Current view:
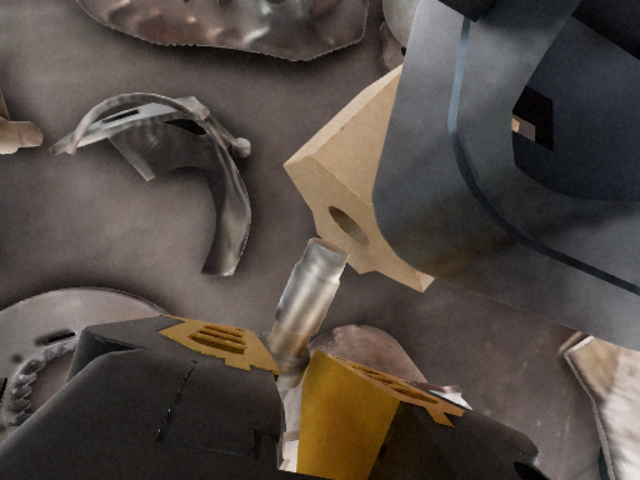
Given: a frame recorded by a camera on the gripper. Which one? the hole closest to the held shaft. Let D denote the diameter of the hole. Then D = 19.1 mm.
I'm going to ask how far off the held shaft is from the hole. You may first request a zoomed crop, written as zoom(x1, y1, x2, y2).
zoom(110, 120, 440, 450)
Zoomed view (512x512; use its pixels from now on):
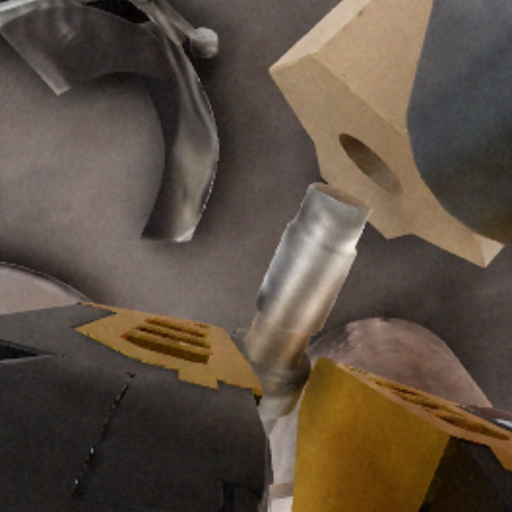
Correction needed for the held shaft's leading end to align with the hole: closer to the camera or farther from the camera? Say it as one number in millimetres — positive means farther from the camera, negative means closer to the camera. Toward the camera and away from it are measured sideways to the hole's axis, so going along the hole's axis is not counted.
2
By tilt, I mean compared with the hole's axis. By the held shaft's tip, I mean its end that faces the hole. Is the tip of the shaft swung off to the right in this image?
No.
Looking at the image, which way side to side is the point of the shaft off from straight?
Left
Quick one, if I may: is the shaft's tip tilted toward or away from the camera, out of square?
Toward
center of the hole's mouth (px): [370, 165]
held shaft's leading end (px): [342, 194]
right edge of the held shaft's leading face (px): [372, 208]
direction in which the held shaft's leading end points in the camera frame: [0.40, -0.90, -0.16]
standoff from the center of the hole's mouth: 9 mm
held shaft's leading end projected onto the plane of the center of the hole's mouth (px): [372, 164]
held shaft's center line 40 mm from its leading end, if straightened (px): [202, 338]
